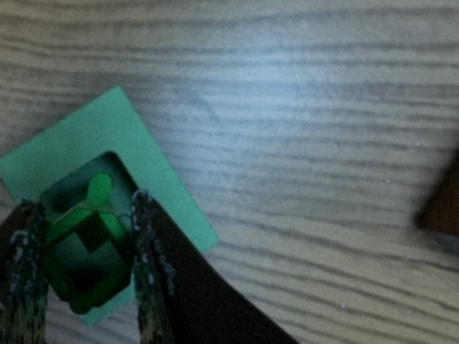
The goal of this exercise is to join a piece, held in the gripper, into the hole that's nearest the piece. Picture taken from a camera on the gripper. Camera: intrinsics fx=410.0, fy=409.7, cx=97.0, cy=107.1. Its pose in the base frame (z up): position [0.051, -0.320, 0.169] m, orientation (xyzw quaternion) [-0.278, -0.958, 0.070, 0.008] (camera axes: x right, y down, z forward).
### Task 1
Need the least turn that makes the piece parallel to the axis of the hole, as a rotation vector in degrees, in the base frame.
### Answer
[-2, 1, 0]
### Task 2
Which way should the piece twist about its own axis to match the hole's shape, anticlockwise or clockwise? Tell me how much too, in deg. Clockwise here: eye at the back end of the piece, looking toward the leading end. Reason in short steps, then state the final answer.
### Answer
Across its leading end, its midline runs from [70, 193] to [118, 265]
Matched to the hole, that would run from [72, 192] to [116, 266]
So it's rolled about 3° anticlockwise
Final answer: clockwise, 3°
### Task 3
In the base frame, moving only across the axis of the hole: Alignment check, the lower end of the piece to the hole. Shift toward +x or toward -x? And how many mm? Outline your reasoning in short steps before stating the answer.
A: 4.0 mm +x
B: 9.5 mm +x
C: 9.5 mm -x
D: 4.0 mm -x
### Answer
Move to the right ≈ 1.4 mm, along [-0.85, 0.53, 0.00]
Move toward the bottom of the picture ≈ -5.3 mm, along [0.53, 0.85, 0.00]
x: 1.4 × -0.85 + -5.3 × 0.53 = -4.0 mm
Final answer: D
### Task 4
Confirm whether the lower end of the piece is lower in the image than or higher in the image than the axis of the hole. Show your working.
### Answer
Leading end at [94, 229], hole at [98, 211]
Gap along the axis ≈ 0.6 mm
Pushed straight in, it lands at [94, 228]
Its miss has a component of 17.8 px toward the bottom of the picture
Scale that way ≈ 3.34 px/mm
Offset = 17.8 / 3.34 = 5.3 mm
Final answer: lower
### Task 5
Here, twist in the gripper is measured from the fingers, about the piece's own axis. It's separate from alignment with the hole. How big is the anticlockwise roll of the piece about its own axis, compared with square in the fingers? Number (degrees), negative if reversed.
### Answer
32
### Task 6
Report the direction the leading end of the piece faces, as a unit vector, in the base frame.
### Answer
[0.02, 0.03, -1.00]
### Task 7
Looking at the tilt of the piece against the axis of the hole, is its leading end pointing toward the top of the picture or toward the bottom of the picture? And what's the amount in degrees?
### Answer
down, 2°
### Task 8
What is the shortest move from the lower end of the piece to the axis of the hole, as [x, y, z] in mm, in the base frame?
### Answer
[-4.0, -3.8, 0.0]
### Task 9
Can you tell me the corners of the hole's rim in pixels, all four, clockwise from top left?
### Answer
[34, 196], [112, 146], [163, 226], [83, 278]
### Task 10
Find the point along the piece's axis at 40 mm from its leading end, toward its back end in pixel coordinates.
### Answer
[88, 251]
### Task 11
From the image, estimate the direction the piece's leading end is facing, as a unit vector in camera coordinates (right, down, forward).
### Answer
[0.02, 0.17, 0.98]
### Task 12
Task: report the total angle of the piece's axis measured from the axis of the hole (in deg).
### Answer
2°
